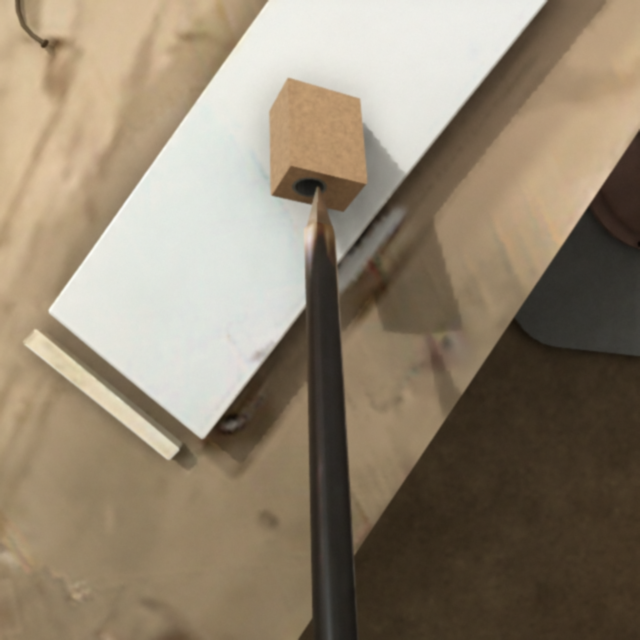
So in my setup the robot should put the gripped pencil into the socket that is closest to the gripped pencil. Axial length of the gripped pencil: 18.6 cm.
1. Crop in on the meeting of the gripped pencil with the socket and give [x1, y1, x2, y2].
[260, 110, 430, 280]
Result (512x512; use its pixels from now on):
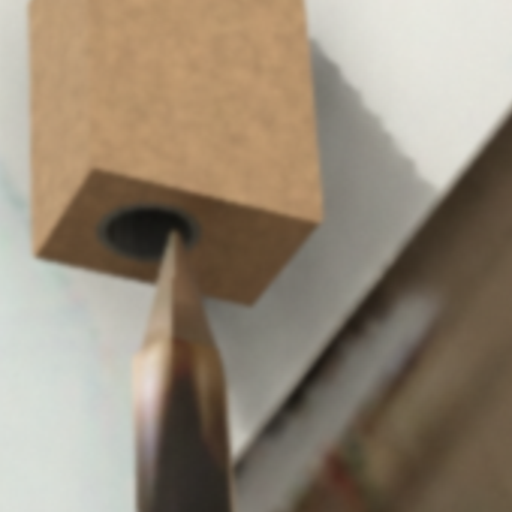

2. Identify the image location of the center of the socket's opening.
(148, 232)

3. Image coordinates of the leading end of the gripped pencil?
(175, 233)

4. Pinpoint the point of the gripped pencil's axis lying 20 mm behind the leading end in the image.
(182, 415)

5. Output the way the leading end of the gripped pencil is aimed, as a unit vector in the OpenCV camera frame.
[-0.03, -0.81, 0.59]

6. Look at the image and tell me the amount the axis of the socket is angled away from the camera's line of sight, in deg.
54 deg

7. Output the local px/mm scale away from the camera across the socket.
7.3

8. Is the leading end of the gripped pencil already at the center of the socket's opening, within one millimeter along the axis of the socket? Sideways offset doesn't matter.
yes

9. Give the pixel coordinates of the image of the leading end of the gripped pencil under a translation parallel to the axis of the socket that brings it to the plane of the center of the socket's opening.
(175, 230)

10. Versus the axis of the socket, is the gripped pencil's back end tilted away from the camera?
no

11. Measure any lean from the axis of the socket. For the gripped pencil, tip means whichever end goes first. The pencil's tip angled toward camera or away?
away
